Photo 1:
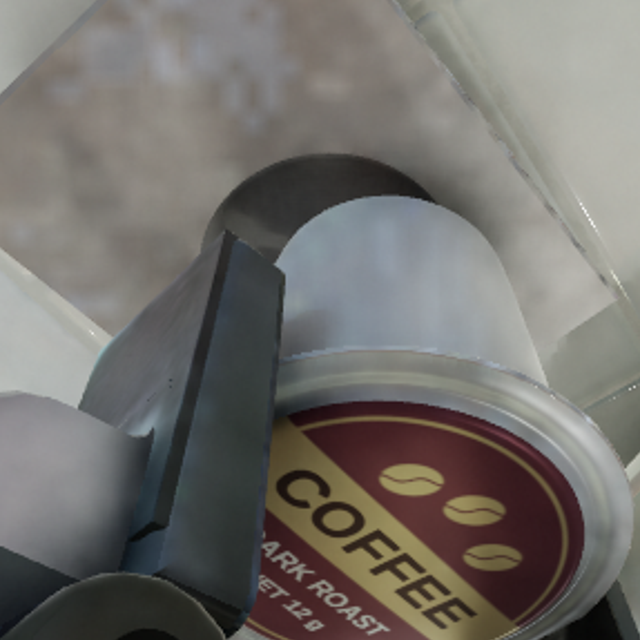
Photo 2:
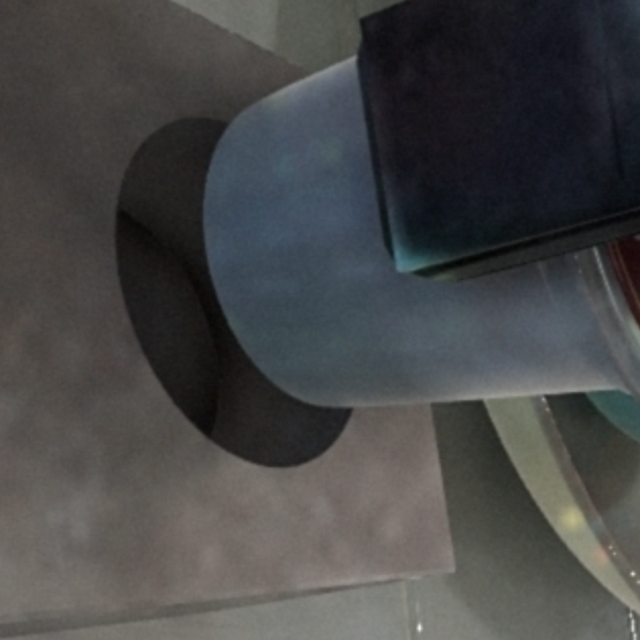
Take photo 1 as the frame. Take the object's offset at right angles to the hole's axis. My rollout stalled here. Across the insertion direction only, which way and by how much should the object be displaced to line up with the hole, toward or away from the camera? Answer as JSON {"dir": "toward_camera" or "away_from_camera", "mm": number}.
{"dir": "toward_camera", "mm": 3.4}
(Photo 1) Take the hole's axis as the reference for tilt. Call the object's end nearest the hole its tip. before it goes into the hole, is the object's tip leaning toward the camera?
yes
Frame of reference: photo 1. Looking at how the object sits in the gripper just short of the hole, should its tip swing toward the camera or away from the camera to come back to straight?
Its tip should swing 3° away from the camera.
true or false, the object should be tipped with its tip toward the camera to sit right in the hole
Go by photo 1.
false
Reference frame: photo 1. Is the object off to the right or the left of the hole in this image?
The right
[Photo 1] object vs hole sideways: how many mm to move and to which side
9.0 mm, left
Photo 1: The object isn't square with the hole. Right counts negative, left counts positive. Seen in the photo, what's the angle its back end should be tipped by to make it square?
-5°
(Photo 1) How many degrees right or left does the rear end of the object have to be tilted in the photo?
5° right.
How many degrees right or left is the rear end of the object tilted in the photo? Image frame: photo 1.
5° left.
